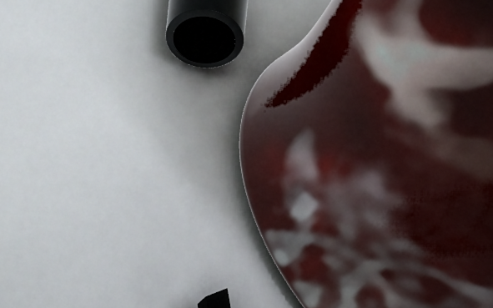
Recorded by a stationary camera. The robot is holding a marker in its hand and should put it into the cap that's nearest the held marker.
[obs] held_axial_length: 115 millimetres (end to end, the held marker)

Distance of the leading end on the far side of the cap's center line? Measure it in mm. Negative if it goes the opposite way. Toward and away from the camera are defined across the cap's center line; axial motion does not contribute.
2

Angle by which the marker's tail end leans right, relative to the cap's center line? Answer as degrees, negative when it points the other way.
12.0
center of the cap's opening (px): x=203, y=40
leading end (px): x=214, y=290
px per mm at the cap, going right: 4.8
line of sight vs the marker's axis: 64.4 deg
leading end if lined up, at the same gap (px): x=176, y=276
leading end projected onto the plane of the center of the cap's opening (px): x=230, y=50
